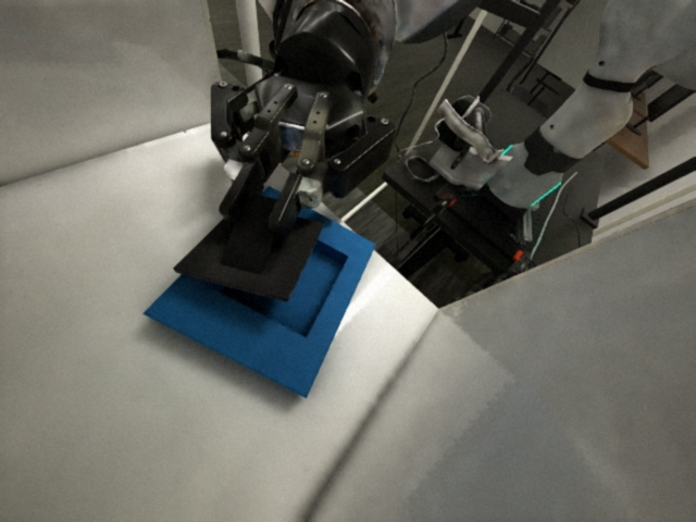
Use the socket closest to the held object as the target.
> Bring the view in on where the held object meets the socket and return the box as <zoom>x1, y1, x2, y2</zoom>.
<zoom>50, 110, 450, 510</zoom>
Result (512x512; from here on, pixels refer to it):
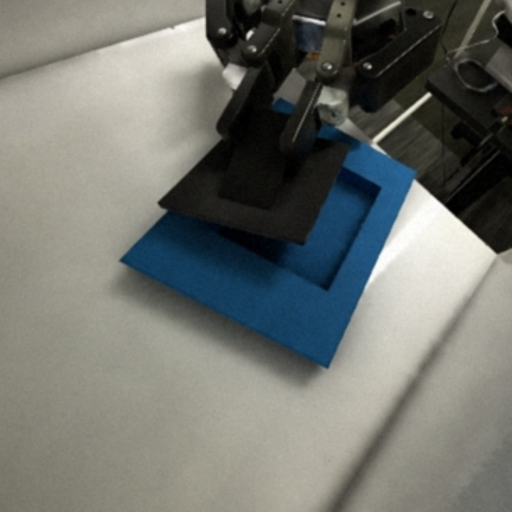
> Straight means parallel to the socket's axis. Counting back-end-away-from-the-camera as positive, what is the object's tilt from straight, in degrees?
15 degrees
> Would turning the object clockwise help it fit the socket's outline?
Yes.
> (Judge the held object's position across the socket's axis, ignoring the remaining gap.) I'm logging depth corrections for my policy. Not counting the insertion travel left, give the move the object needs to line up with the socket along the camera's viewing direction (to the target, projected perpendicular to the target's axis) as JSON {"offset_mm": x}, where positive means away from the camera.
{"offset_mm": -10.6}
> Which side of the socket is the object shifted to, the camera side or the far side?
The far side, 10.6 mm.
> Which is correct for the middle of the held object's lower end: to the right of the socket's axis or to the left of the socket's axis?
Left
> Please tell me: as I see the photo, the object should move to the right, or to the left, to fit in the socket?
To the right
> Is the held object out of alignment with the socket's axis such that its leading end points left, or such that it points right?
Right
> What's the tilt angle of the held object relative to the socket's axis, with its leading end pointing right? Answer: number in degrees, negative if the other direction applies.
6
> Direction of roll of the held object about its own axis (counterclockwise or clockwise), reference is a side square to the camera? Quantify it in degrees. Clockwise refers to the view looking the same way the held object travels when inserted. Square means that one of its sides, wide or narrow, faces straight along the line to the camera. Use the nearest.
Clockwise, 35 deg
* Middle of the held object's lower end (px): (268, 175)
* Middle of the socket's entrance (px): (304, 205)
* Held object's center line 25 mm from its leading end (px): (259, 136)
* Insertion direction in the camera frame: [-0.27, 0.45, 0.85]
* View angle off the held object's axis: 46 deg
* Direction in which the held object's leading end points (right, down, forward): [-0.13, 0.66, 0.74]
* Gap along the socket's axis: 13.8 mm
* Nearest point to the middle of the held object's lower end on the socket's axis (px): (305, 193)
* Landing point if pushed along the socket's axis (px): (270, 188)
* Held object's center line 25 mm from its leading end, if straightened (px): (265, 147)
